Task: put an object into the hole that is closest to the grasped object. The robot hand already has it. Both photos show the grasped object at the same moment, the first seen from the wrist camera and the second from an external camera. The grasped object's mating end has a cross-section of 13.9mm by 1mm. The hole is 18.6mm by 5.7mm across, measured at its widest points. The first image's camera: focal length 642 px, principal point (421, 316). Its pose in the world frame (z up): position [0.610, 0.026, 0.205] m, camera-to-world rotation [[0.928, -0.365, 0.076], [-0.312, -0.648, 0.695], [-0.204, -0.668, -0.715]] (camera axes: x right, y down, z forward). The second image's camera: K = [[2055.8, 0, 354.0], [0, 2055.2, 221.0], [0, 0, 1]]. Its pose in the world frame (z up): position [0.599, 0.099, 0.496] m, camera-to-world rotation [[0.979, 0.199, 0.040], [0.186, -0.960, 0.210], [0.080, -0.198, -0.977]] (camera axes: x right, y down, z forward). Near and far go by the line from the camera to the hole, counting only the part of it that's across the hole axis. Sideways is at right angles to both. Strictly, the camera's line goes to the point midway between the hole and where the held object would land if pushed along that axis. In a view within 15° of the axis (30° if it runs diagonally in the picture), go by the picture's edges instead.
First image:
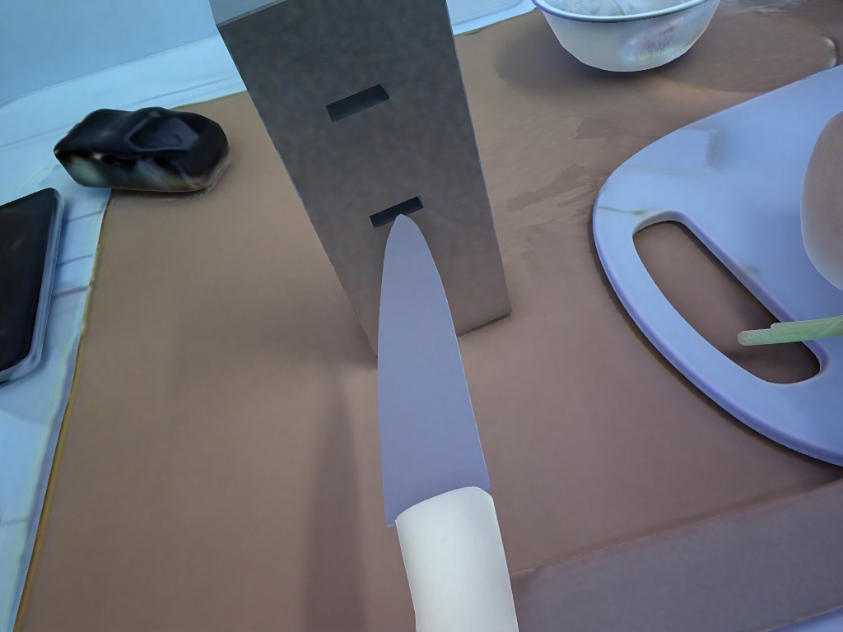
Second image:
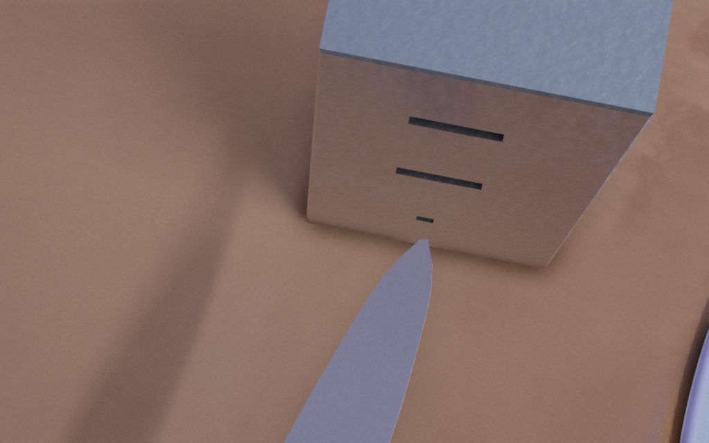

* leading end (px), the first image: (400, 215)
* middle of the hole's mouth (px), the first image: (397, 212)
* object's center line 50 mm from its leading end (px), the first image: (415, 327)
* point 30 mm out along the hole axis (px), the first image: (424, 264)
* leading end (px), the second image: (425, 239)
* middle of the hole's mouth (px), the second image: (439, 178)
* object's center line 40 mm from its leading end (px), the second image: (350, 416)
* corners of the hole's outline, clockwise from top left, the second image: (396, 167), (483, 184), (481, 190), (395, 173)
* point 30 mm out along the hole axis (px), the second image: (413, 315)
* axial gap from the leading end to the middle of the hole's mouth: 15.6 mm
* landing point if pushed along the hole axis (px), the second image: (439, 167)
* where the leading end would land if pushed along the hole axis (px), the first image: (386, 189)

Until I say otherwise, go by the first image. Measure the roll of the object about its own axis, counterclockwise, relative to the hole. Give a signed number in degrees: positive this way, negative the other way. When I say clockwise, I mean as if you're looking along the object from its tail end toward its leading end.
9

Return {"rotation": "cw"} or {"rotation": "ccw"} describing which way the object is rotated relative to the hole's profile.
{"rotation": "ccw"}

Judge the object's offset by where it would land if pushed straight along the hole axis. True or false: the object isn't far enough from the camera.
True

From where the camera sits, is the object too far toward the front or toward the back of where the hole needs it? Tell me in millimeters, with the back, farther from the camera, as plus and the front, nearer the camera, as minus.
-10.0 mm

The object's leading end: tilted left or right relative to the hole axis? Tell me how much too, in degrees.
right, 12°

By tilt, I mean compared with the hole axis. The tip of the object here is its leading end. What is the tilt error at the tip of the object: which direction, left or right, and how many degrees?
Right, 12°

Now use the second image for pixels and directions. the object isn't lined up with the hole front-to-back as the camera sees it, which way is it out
forward, toward the camera

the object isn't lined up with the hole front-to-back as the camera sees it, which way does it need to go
back, away from the camera
